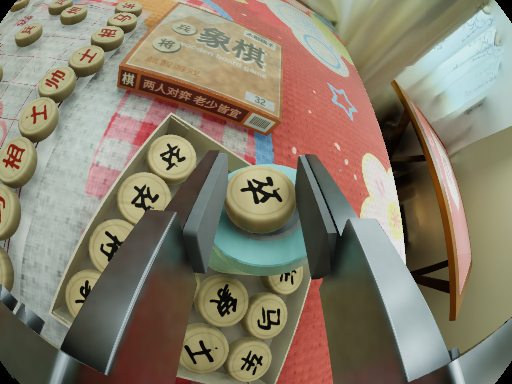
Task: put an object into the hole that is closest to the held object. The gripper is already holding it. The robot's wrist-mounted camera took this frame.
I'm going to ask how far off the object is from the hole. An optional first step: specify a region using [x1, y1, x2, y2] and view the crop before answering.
[180, 120, 350, 290]
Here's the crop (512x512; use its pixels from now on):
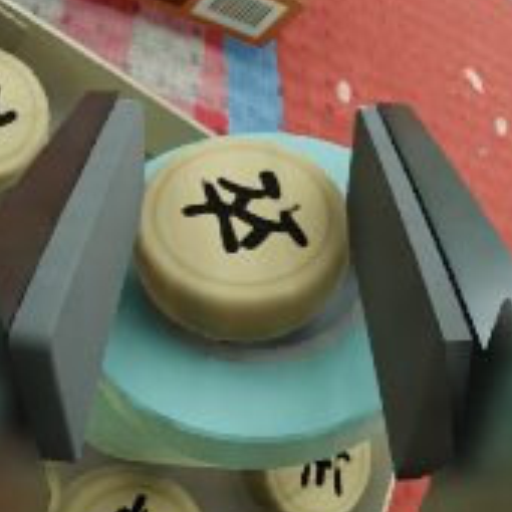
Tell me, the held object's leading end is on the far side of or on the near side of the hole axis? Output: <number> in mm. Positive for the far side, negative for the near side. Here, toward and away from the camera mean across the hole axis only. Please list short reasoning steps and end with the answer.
Leading end at [240, 259], hole at [260, 256]
Gap along the axis ≈ 1.5 mm
Pushed straight in, it lands at [240, 266]
Its miss has a component of 9.3 px to the near side
Scale that way ≈ 5.52 px/mm
Offset = 9.3 / 5.52 = 1.7 mm
=> -1.7
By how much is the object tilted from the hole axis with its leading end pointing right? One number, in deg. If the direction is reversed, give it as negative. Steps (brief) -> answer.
Leading end at [240, 259]
10 mm back along its center line: [243, 213]
If it were straight, that would be at [237, 209]
The difference has a component of 5.3 px right
At about 7.94 px/mm, that's 5.3 / 7.94 = 0.7 mm
Its tail end leans asin(0.7 / 10) = 4° that way, so its leading end points left
=> -4
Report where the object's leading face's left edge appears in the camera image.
[142, 257]
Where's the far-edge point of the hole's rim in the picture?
[257, 181]
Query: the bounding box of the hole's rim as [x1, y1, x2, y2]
[153, 181, 367, 348]
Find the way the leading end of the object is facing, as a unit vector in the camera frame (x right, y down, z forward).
[-0.02, 0.63, 0.78]
